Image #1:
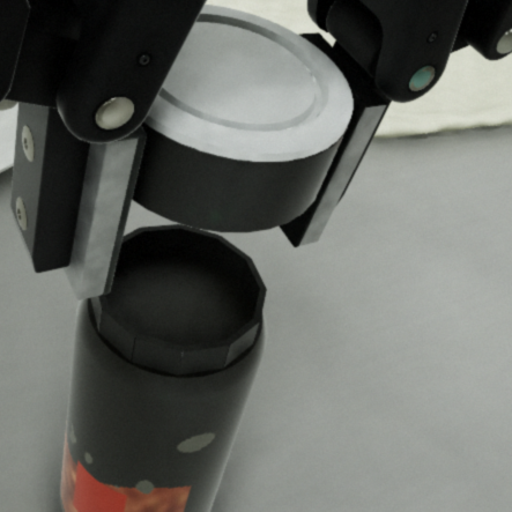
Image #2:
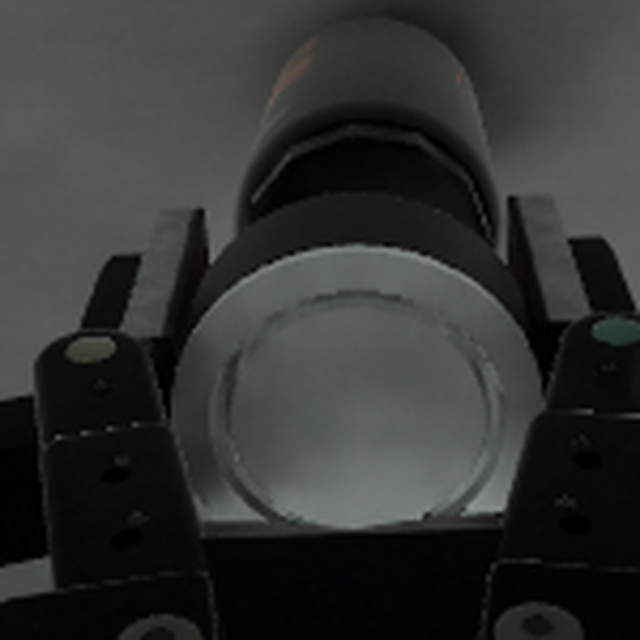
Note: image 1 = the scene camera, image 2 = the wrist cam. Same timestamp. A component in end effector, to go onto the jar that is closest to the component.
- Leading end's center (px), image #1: (208, 147)
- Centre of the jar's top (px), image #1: (181, 281)
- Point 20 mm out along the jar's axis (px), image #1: (197, 207)
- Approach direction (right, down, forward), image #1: [-0.18, 0.79, 0.59]
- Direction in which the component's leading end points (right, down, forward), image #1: [-0.23, 0.73, 0.64]
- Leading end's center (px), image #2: (358, 350)
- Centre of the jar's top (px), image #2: (366, 256)
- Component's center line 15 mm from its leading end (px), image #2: (357, 415)
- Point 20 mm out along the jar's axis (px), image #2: (364, 306)
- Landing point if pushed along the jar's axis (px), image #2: (363, 257)
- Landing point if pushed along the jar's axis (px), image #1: (179, 282)
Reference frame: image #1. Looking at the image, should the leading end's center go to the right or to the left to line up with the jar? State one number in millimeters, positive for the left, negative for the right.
0
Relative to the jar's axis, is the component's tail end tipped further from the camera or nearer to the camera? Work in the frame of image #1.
Nearer
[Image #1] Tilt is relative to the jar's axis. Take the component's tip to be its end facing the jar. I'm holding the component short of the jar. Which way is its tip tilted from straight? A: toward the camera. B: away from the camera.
B
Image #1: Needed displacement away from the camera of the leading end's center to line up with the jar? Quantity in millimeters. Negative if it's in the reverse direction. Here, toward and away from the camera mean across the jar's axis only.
0
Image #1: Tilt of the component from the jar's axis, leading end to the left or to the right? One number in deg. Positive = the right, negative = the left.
-4
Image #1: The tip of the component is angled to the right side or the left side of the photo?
It is angled to the left side.
